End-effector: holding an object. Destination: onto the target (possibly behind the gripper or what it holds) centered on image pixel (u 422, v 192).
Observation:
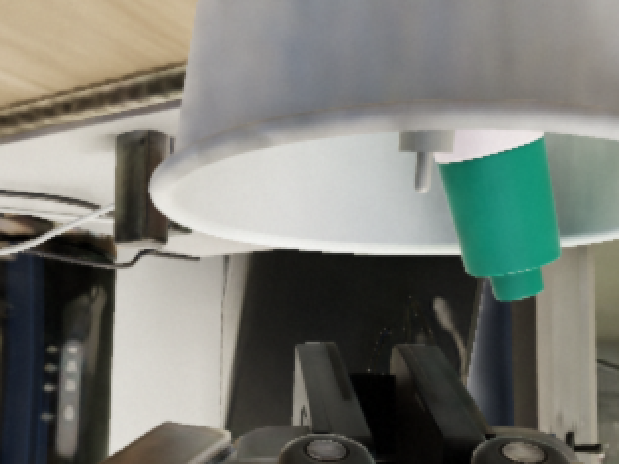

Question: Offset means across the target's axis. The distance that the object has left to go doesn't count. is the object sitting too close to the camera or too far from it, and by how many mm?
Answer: too far from the camera, 2.5 mm
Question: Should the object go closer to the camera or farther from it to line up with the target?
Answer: Closer
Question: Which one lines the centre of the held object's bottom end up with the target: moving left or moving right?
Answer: right
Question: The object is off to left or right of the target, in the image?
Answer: Left
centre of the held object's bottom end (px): (361, 375)
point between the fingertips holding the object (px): (361, 394)
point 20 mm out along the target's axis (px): (422, 310)
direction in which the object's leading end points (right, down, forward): [0.01, -1.00, 0.10]
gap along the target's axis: 30.8 mm
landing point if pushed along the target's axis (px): (362, 197)
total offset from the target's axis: 10.3 mm
